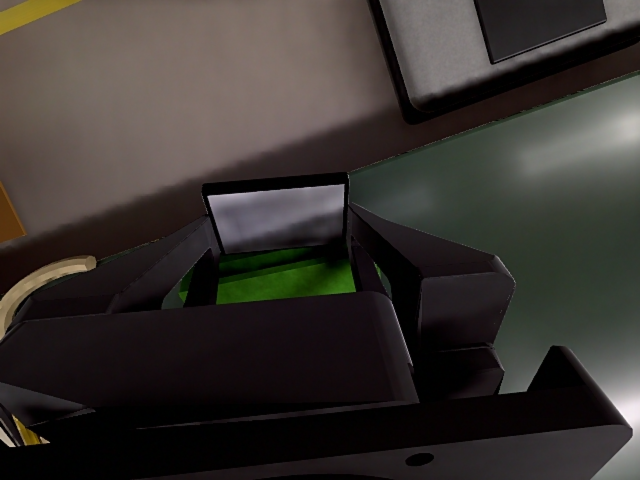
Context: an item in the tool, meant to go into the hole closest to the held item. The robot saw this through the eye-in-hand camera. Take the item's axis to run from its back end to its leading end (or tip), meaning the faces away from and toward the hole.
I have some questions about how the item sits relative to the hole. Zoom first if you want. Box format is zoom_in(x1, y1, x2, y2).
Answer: zoom_in(170, 110, 460, 400)
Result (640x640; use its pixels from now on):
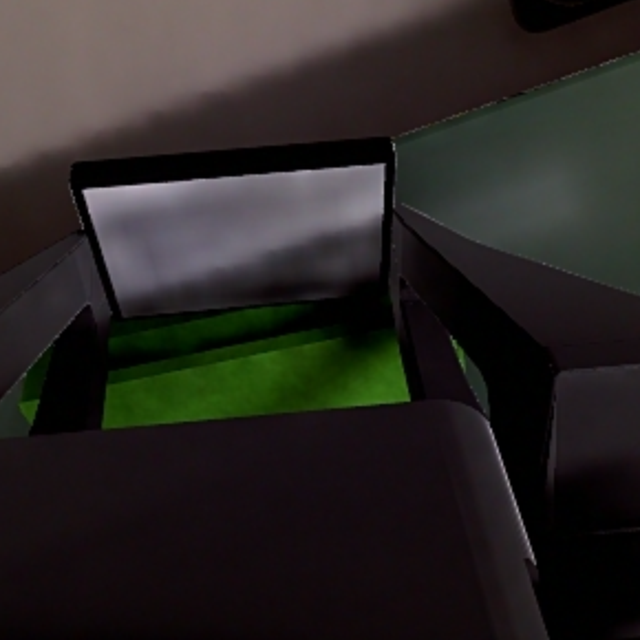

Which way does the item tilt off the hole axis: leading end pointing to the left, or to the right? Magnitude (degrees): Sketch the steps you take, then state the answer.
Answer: Leading end at (252, 299)
30 mm back along its center line: (235, 175)
If it were straight, that would be at (204, 169)
The difference has a component of 26.1 px to the right
At about 6.24 px/mm, that's 26.1 / 6.24 = 4.2 mm
Its back end leans asin(4.2 / 30) = 8° that way, so its leading end points to the left
So: left, 8°

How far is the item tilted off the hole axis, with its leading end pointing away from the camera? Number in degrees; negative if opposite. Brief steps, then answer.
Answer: Leading end at (252, 299)
30 mm back along its center line: (235, 175)
If it were straight, that would be at (204, 169)
The difference has a component of 13.4 px nearer to the camera
At about 3.45 px/mm, that's 13.4 / 3.45 = 3.9 mm
Its back end leans asin(3.9 / 30) = 7° that way, so its leading end points further from the camera
So: 7

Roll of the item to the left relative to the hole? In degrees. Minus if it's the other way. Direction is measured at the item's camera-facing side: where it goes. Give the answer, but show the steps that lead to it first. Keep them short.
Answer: Across its leading end, its midline runs from (113, 312) to (387, 286)
Matched to the hole, that would run from (113, 311) to (387, 287)
So it's rolled about 0°
So: 0

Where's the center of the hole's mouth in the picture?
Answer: (211, 333)

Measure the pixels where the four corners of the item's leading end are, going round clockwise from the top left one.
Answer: (114, 301), (385, 275), (390, 297), (112, 324)

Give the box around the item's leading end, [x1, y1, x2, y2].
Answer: [112, 275, 390, 324]

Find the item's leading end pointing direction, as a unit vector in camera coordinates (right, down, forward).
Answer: [0.02, 0.67, 0.74]

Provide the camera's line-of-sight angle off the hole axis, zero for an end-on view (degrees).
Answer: 47°

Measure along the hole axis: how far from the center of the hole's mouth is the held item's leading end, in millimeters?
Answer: 5.0 mm

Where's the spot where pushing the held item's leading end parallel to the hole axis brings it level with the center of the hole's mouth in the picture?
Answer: (258, 317)

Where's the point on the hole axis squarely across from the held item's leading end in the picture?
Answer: (203, 315)

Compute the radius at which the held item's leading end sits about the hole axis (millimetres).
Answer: 9.4 mm
